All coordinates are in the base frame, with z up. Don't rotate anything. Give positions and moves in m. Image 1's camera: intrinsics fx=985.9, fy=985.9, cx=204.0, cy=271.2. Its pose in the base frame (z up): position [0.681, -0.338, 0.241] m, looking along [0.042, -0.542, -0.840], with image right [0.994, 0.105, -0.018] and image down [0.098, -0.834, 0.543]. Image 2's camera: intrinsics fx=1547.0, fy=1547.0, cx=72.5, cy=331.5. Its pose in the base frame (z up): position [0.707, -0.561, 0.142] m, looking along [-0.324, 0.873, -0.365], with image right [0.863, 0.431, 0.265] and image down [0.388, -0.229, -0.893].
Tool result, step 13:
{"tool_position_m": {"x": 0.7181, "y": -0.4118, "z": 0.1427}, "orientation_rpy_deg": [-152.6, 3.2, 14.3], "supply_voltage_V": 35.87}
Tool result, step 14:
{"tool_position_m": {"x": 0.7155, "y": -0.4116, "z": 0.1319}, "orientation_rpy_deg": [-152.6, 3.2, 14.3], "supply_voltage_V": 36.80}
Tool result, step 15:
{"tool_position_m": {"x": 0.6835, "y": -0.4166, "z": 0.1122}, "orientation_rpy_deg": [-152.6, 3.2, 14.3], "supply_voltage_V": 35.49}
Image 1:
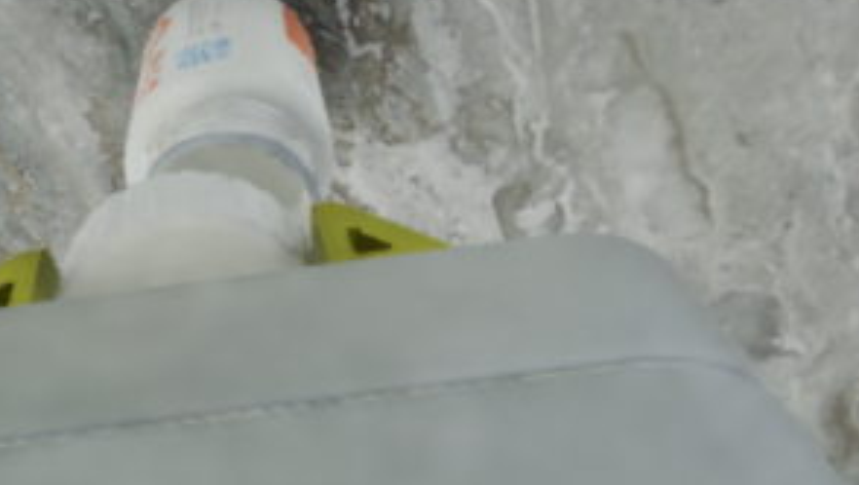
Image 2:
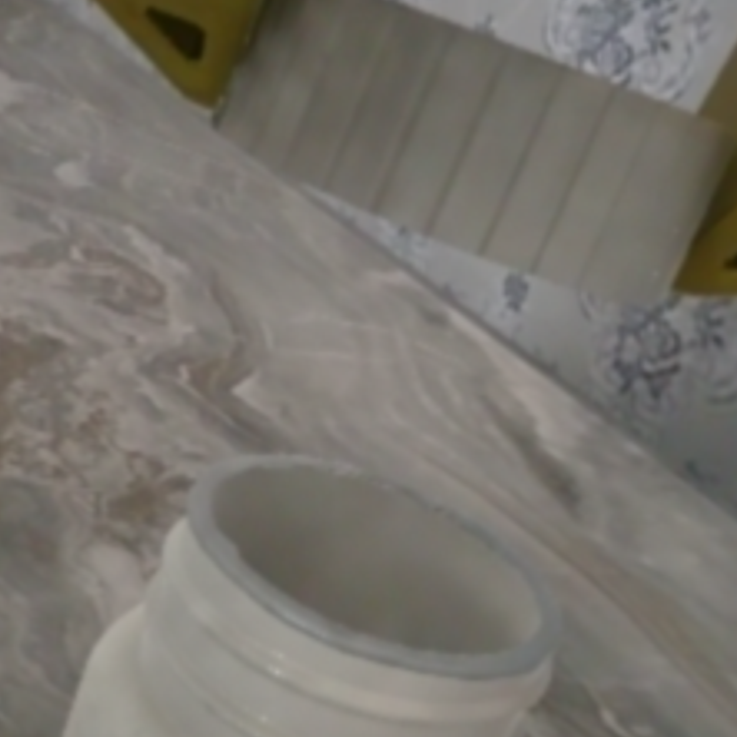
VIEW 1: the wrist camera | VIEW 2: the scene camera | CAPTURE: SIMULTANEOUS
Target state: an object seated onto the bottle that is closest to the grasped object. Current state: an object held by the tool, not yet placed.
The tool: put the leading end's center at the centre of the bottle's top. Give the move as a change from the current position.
{"x": 0.0067, "y": -0.0031, "z": -0.0309}
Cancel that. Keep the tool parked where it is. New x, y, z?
{"x": 0.6835, "y": -0.4166, "z": 0.1122}
